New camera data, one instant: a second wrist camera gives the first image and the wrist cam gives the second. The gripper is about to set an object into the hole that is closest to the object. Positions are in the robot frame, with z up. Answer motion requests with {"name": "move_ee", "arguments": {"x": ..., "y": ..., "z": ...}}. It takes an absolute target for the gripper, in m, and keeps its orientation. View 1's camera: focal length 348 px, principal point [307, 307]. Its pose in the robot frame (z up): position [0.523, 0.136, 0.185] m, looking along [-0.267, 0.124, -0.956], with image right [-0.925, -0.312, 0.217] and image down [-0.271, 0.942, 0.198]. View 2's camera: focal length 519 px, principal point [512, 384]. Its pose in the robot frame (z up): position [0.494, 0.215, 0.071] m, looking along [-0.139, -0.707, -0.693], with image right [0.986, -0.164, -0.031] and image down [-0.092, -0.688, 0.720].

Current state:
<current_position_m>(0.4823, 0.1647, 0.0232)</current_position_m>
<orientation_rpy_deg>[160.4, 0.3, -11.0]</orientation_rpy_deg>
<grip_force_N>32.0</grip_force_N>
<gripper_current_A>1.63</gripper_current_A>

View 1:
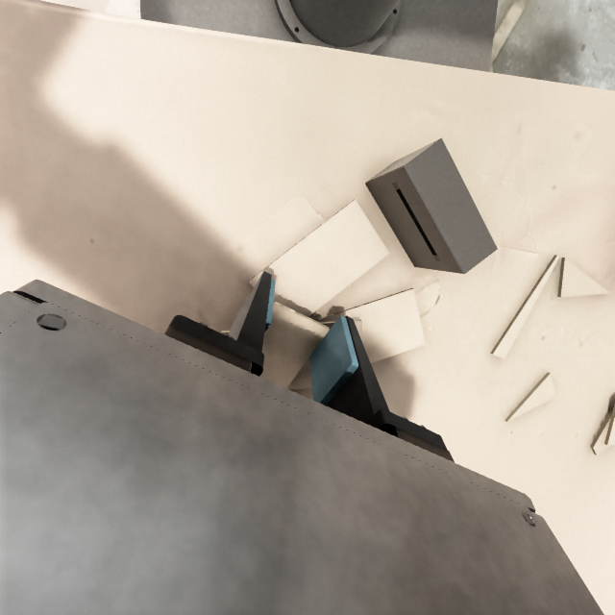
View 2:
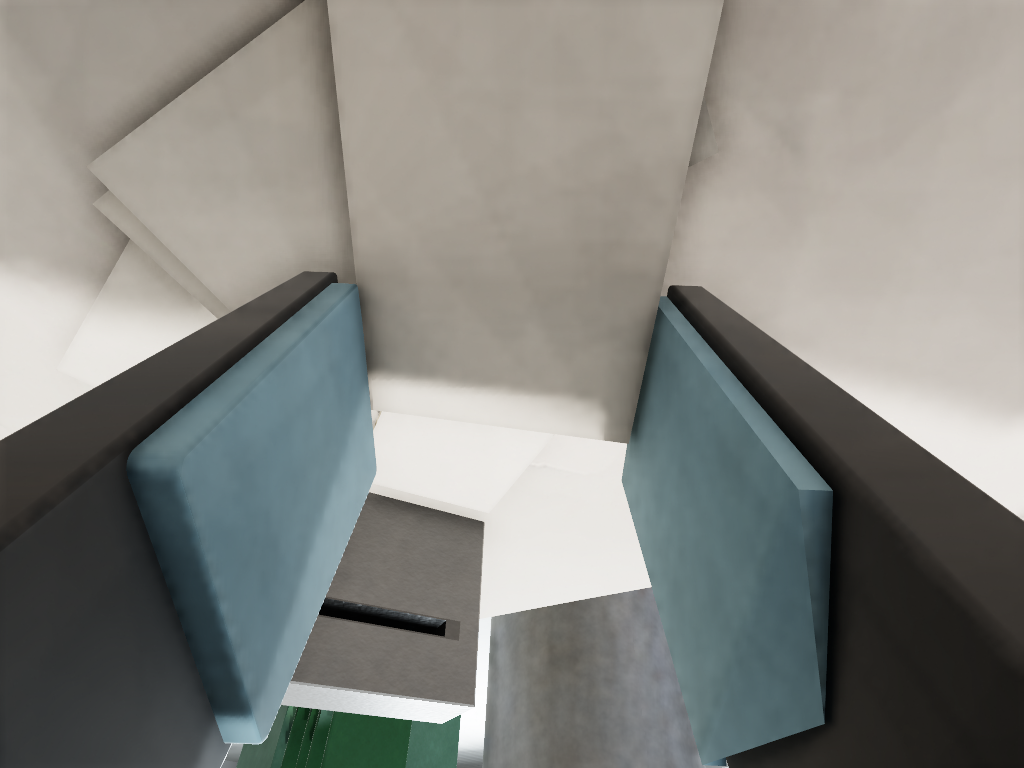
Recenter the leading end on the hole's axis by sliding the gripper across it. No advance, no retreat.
{"name": "move_ee", "arguments": {"x": 0.4841, "y": 0.1634, "z": 0.0266}}

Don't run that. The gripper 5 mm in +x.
{"name": "move_ee", "arguments": {"x": 0.4873, "y": 0.1647, "z": 0.0232}}
